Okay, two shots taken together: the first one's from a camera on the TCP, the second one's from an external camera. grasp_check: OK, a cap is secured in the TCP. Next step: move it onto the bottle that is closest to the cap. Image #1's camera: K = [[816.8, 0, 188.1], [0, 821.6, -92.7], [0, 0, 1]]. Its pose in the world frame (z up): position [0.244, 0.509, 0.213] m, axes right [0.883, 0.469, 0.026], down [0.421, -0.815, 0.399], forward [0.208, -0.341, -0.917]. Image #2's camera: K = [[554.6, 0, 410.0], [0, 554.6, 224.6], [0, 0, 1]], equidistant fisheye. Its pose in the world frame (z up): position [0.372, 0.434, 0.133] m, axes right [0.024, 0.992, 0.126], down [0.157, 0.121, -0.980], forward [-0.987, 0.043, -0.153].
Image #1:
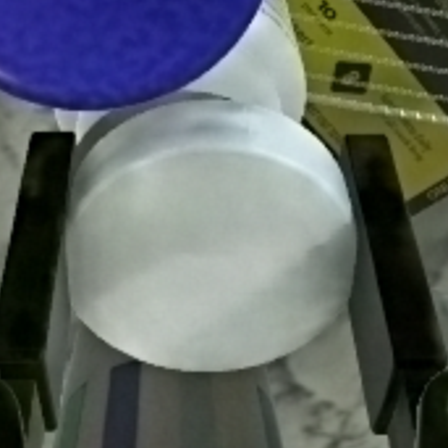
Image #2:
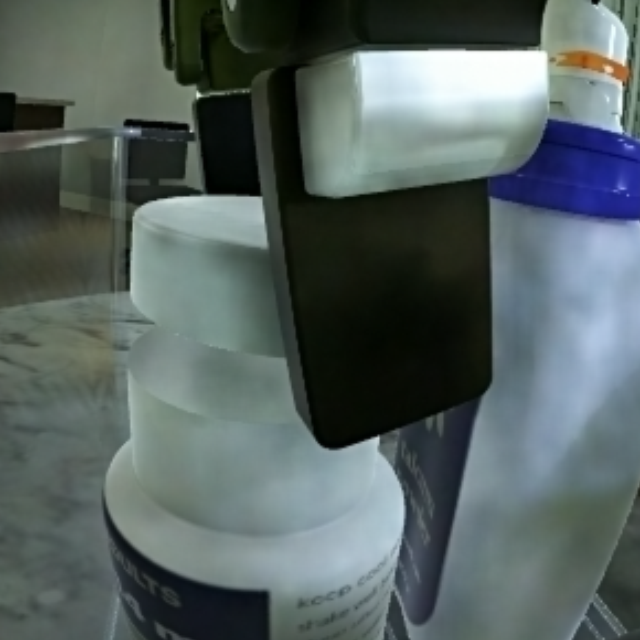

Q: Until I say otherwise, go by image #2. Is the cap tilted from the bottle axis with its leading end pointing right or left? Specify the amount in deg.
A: 0°

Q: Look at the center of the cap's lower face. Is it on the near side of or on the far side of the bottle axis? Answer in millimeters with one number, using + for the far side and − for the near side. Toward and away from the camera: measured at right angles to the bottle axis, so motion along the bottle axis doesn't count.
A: -3.0

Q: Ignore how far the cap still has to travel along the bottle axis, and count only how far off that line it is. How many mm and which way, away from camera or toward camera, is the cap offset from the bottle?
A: 3.0 mm toward the camera.

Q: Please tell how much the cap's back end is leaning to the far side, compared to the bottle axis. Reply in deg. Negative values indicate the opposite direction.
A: 1

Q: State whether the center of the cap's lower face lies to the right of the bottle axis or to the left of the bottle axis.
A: Right
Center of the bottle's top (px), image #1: [181, 184]
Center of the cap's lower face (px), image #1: [207, 214]
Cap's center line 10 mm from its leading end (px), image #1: [210, 262]
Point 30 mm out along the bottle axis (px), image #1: [184, 329]
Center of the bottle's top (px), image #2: [257, 356]
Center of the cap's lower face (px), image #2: [292, 296]
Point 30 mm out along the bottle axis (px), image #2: [272, 161]
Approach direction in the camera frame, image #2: [-0.13, 0.98, 0.15]
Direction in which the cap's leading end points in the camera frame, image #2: [-0.12, 0.98, 0.14]
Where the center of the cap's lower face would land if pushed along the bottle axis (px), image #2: [288, 366]
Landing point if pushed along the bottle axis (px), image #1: [204, 167]
